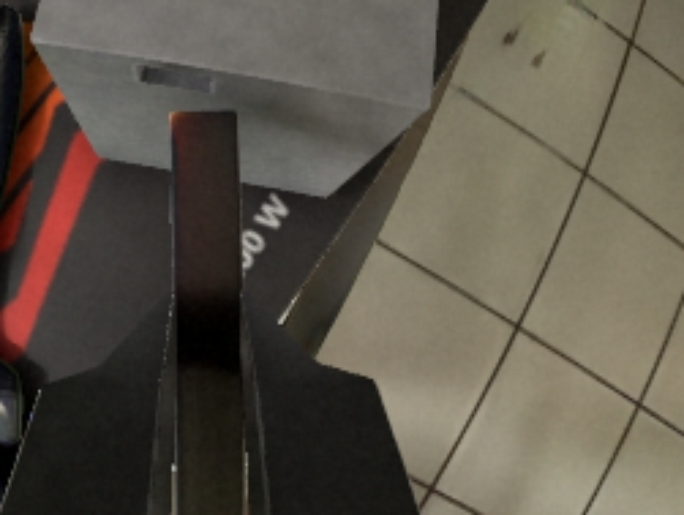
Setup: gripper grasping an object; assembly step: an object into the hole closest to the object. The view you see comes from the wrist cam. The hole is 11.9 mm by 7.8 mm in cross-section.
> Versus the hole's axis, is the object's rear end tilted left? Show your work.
Leading end at (203, 114)
50 mm back along its center line: (209, 448)
If it were straight, that would be at (143, 443)
The difference has a component of 66.4 px right
At about 6.79 px/mm, that's 66.4 / 6.79 = 9.8 mm
Its rear end leans asin(9.8 / 50) = 11° that way, so its leading end points left
Answer: No
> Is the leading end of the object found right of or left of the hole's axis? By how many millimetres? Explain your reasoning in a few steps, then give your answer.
Leading end at (203, 114), hole at (176, 79)
Gap along the axis ≈ 3.8 mm
Pushed straight in, it lands at (207, 91)
Its miss has a component of 32.6 px right
Scale that way ≈ 6.61 px/mm
Offset = 32.6 / 6.61 = 4.9 mm
Answer: Right, 4.9 mm
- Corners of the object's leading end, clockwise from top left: (169, 109), (237, 108), (236, 119), (171, 120)
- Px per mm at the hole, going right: 6.7
